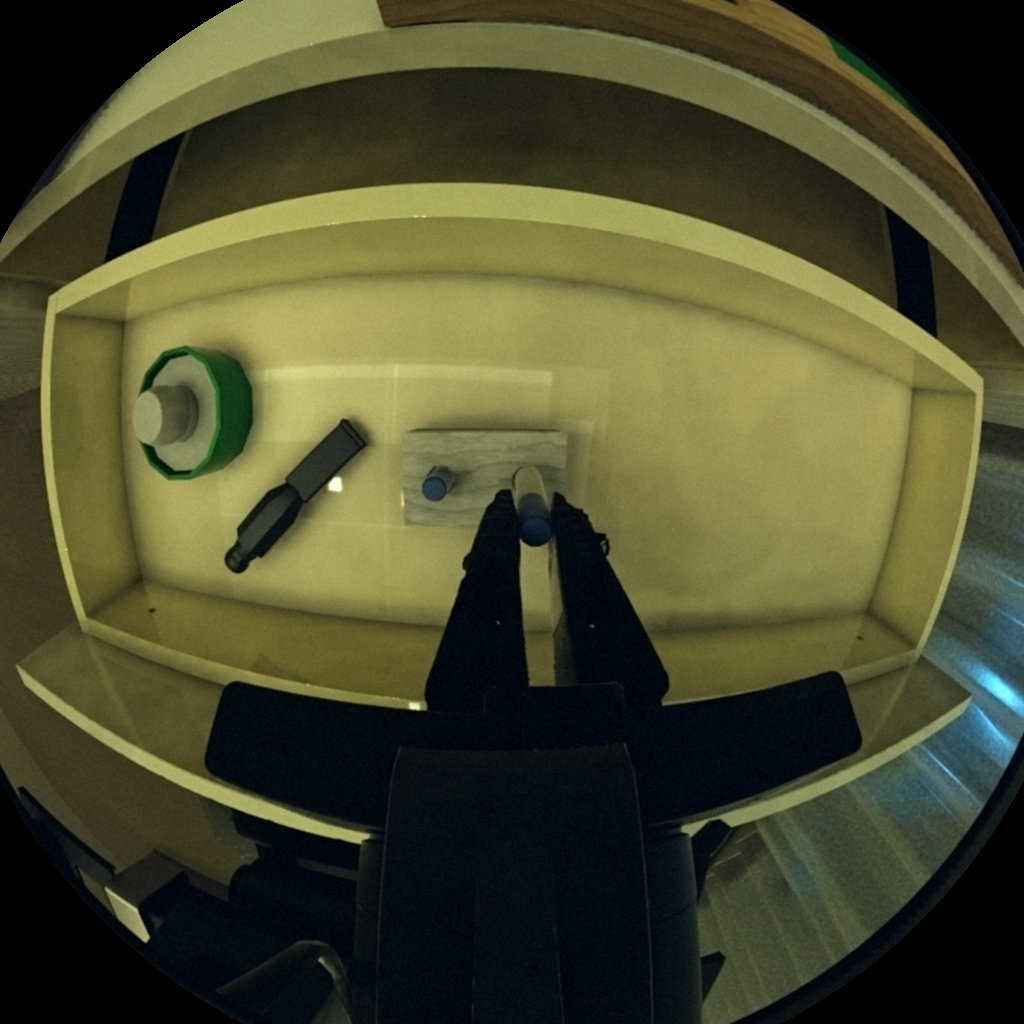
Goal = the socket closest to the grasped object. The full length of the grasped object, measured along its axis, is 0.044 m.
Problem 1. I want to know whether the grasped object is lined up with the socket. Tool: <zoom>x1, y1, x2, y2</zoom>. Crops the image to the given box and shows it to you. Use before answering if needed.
<zoom>470, 430, 570, 530</zoom>
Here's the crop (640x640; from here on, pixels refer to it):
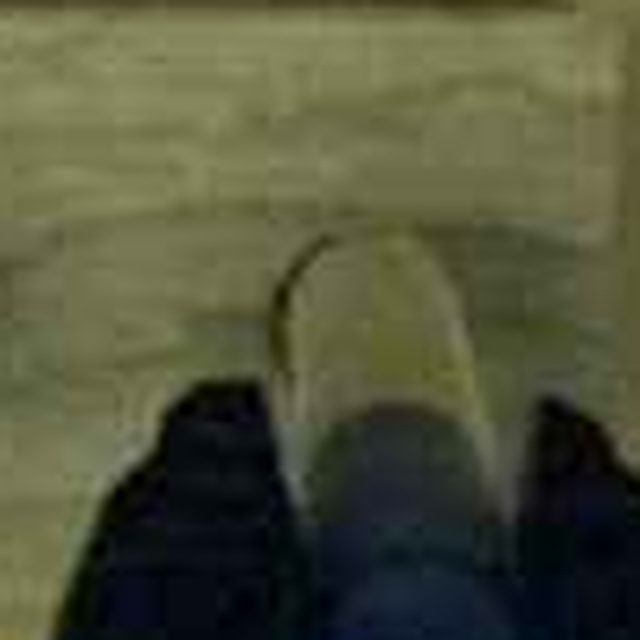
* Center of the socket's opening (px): (359, 325)
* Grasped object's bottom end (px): (371, 309)
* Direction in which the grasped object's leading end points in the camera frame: [-0.01, -0.38, 0.92]
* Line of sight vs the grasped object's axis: 18 degrees
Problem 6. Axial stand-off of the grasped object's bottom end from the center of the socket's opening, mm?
Can't tell exactly from nearly end-on: about 4 to 20 mm. A side view would settle it.
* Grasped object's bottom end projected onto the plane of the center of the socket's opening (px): (358, 277)
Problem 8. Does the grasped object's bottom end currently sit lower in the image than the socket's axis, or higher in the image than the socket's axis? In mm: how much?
Higher, 2.9 mm
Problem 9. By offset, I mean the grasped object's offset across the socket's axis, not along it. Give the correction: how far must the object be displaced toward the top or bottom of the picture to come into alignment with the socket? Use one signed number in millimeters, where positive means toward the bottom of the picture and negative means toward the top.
+2.9 mm
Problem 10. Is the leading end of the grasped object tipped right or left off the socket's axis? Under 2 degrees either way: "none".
none
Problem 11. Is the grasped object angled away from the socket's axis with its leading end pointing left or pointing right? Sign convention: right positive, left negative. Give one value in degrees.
1
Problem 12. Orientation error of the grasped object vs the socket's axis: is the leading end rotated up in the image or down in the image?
Up
